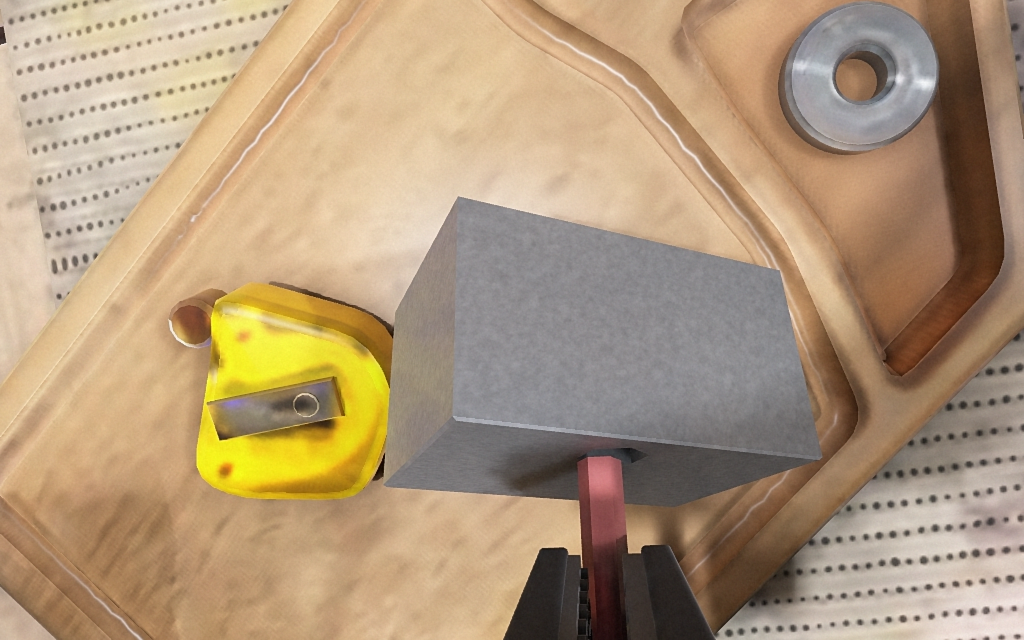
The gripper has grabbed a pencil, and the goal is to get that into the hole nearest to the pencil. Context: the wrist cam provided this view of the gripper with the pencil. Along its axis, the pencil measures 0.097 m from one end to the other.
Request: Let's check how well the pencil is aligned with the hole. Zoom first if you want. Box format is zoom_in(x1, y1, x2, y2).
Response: zoom_in(460, 340, 760, 640)
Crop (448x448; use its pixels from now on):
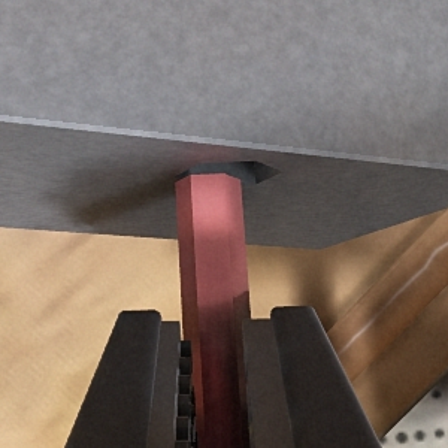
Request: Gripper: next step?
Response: Move the pencil 2.5 mm right and 2.3 mm farther from the camera. Then slide it straight in.
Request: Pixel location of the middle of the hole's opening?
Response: (228,174)
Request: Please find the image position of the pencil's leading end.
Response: (207,181)
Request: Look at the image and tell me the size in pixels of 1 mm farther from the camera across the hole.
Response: 2.2
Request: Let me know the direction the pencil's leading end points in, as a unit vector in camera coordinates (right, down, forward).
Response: [-0.01, -0.90, 0.43]
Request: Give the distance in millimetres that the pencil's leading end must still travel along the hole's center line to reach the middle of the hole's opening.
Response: 1.3 mm
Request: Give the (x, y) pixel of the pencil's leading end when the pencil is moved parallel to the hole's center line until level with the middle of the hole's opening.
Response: (206,170)
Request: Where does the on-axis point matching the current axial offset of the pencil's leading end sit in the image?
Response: (229,184)
